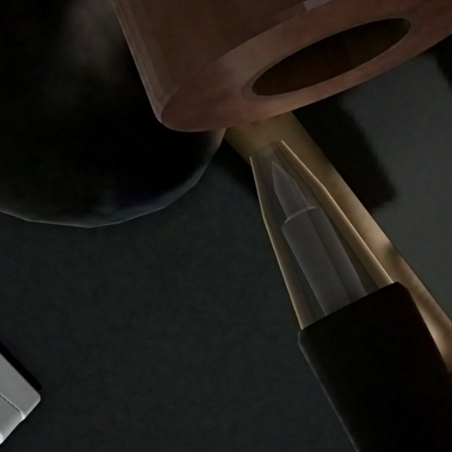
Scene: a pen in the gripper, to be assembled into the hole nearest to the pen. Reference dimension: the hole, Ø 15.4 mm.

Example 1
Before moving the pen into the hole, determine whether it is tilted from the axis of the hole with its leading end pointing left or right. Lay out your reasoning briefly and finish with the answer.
Leading end at (266, 150)
30 mm back along its center line: (414, 438)
If it were straight, that would be at (381, 444)
The difference has a component of 34.5 px right
At about 10.88 px/mm, that's 34.5 / 10.88 = 3.2 mm
Its back end leans asin(3.2 / 30) = 6° that way, so its leading end points left
Answer: left
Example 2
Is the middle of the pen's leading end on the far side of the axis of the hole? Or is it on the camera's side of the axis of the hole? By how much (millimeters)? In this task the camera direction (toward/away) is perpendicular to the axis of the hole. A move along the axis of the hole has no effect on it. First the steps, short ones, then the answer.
Leading end at (266, 150), hole at (330, 59)
Gap along the axis ≈ 4.9 mm
Pushed straight in, it lands at (248, 103)
Its miss has a component of 9.5 px away from the camera
Scale that way ≈ 2.39 px/mm
Offset = 9.5 / 2.39 = 4.0 mm
Answer: far side, 4.0 mm
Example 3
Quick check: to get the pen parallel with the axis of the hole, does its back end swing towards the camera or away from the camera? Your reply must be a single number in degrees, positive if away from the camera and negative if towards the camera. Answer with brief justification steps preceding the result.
If it were straight, the pen would be seen about 81° from end-on
It's seen about 75° from end-on
Its back end leans 81 - 75 = 6° towards the camera, so its leading end points away from the camera
Answer: 6
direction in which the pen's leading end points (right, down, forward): [-0.44, -0.88, 0.18]
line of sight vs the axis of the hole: 77°
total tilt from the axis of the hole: 9°
